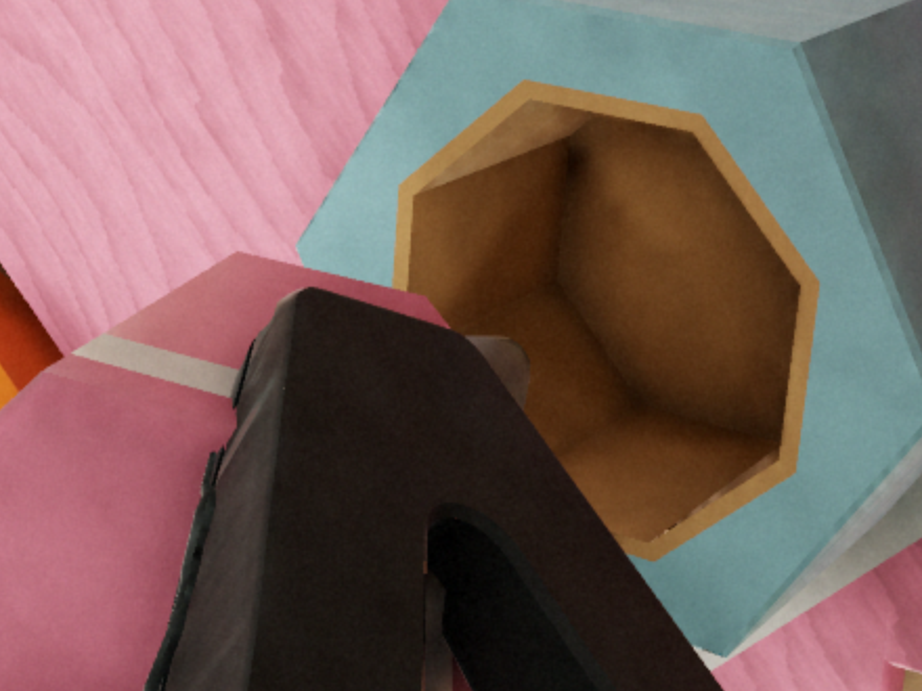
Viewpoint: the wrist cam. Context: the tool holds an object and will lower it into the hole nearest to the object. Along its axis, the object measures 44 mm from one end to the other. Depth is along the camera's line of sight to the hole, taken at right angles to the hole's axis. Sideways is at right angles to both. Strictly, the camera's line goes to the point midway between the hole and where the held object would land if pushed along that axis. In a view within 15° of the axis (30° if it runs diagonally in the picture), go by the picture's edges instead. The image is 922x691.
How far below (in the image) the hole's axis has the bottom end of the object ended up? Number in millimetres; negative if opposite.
-0.4
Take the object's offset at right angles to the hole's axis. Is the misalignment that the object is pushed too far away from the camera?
No
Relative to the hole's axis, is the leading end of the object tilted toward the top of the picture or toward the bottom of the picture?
up
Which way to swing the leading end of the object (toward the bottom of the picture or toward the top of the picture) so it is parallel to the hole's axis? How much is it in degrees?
7° down
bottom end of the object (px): [506, 362]
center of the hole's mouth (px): [589, 323]
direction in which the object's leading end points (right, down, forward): [0.51, -0.35, 0.78]
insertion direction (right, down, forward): [0.54, -0.23, 0.81]
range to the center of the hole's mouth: 17.1 cm
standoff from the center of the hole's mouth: 14.7 mm
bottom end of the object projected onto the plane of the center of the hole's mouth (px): [601, 311]
